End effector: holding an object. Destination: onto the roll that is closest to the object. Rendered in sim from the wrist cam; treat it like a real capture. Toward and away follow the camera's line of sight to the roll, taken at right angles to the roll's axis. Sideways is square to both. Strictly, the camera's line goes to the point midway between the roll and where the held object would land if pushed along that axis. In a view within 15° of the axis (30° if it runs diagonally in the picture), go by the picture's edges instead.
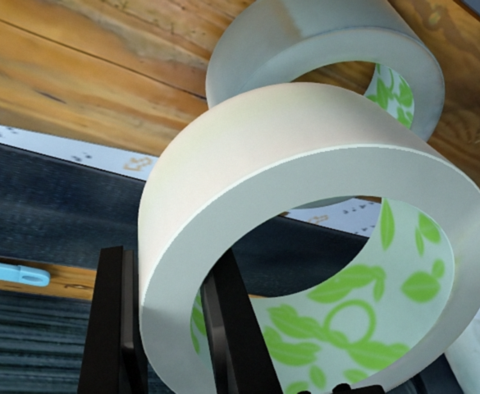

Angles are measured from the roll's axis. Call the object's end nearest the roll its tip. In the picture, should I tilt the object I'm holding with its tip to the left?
No

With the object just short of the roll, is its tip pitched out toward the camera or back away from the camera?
Back away from the camera

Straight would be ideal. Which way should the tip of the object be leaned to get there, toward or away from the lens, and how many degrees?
Toward the lens, 15°

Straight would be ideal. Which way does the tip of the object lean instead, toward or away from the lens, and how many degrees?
Away from the lens, 15°

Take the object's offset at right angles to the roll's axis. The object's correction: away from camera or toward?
Away from the camera.

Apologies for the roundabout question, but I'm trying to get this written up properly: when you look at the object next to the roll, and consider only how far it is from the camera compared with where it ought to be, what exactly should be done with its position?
Move it farther from the camera

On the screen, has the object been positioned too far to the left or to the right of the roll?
It has been positioned too far to the left.

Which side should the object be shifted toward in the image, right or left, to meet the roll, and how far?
Right, 30.9 mm

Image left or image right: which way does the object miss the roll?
Image left
